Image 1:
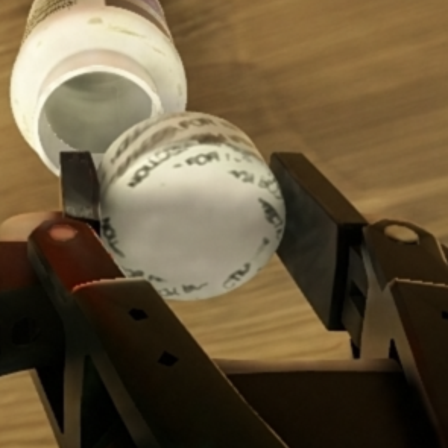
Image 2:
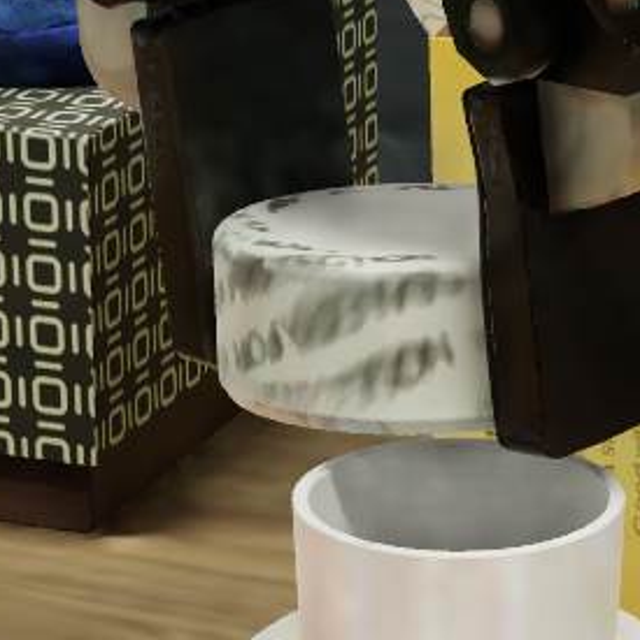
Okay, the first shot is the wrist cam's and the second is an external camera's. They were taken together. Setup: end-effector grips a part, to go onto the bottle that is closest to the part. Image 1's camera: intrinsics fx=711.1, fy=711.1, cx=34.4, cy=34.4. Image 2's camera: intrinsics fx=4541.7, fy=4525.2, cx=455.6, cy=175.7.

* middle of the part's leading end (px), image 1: (178, 183)
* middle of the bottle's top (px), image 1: (98, 129)
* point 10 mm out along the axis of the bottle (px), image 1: (99, 148)
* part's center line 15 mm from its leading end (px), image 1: (191, 222)
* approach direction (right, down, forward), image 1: [0.07, -0.29, 0.95]
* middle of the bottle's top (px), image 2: (459, 494)
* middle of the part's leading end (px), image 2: (416, 388)
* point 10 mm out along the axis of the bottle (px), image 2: (458, 394)
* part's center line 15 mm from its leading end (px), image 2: (414, 240)
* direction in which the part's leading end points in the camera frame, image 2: [0.01, 0.98, 0.21]
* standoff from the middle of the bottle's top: 2.8 mm
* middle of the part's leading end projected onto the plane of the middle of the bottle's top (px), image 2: (416, 415)
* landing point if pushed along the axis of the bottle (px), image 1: (176, 177)
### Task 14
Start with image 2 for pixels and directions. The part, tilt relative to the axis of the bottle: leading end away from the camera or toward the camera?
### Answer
toward
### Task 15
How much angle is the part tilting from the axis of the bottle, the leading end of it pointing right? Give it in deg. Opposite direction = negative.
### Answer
0
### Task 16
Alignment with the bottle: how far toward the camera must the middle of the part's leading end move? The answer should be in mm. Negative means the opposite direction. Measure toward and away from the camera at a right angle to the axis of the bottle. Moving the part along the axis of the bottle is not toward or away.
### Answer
21.6
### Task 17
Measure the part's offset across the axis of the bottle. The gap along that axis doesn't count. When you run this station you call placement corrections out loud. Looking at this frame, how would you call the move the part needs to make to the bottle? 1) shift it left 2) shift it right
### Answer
2
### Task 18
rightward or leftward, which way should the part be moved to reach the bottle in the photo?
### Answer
rightward
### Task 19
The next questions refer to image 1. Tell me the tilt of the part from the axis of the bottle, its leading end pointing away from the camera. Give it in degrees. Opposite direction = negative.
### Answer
-4
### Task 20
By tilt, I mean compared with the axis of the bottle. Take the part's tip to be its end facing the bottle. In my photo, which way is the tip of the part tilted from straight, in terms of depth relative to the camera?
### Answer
Toward the camera
